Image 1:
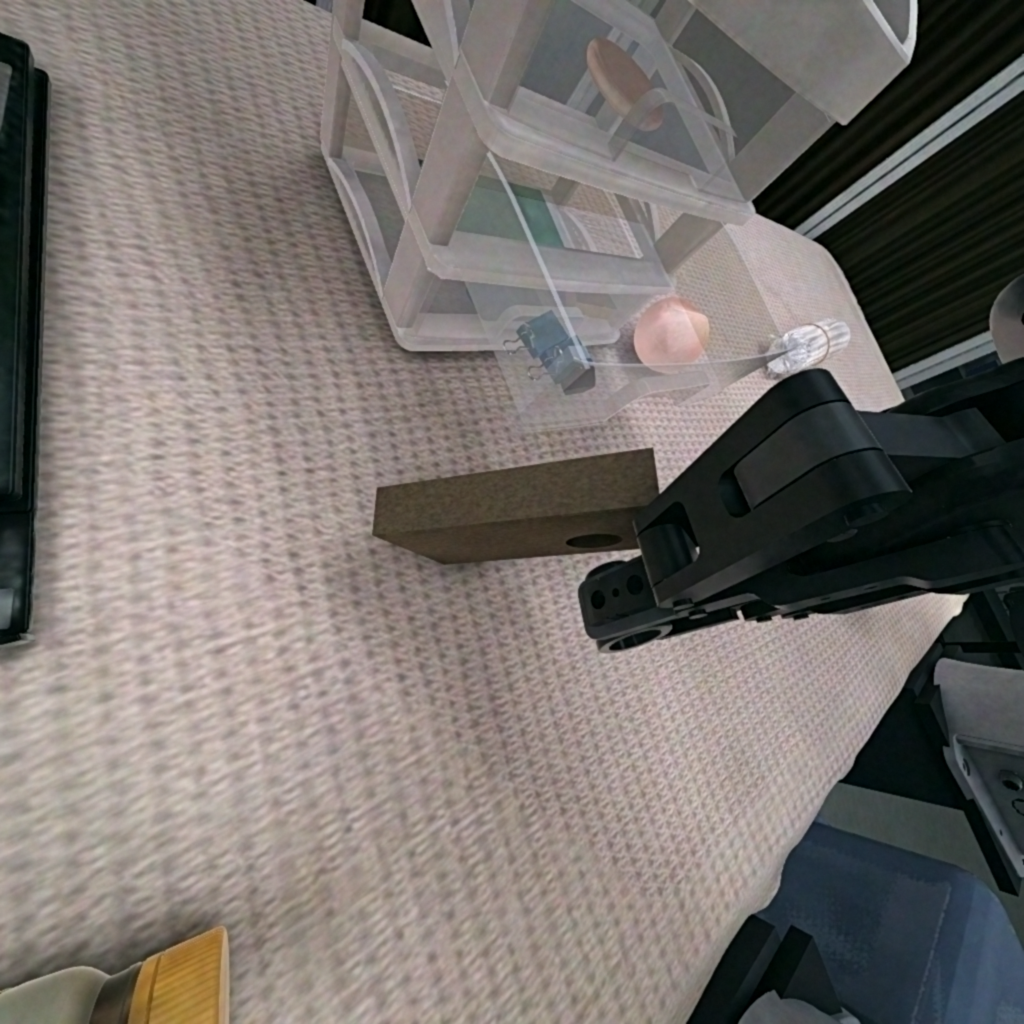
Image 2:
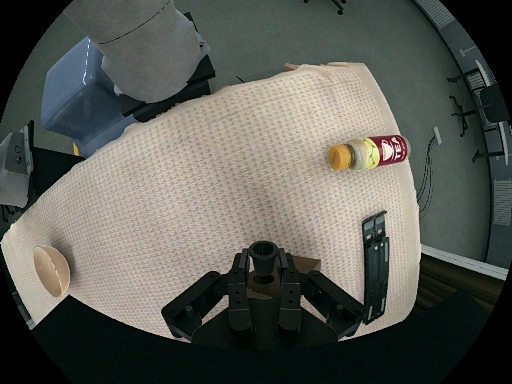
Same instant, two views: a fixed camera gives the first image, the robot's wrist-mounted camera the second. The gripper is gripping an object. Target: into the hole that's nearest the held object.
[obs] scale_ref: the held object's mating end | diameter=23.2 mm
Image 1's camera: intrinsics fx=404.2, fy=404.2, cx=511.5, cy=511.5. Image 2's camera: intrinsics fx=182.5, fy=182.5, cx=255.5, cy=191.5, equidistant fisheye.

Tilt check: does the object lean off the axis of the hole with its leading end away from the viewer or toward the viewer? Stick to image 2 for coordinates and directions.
Away
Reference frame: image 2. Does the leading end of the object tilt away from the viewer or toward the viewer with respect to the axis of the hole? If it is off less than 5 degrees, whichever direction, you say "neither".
Away
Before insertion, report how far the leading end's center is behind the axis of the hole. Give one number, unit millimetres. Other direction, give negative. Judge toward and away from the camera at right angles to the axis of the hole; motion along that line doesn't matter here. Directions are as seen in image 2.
-6
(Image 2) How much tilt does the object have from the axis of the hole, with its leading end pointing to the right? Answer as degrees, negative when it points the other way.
1
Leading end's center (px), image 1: (606, 570)
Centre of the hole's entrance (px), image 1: (593, 541)
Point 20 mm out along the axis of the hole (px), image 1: (597, 586)
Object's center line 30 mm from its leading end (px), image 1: (634, 639)
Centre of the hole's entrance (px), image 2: (263, 278)
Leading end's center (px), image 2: (263, 270)
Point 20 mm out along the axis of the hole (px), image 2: (263, 263)
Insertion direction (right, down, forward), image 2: [0.01, 1.00, 0.02]
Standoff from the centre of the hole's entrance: 14 mm
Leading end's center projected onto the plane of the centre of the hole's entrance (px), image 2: (263, 281)
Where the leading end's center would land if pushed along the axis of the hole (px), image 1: (603, 538)
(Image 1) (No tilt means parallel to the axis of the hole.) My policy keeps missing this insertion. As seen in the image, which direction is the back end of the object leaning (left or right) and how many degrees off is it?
Right, 16 degrees
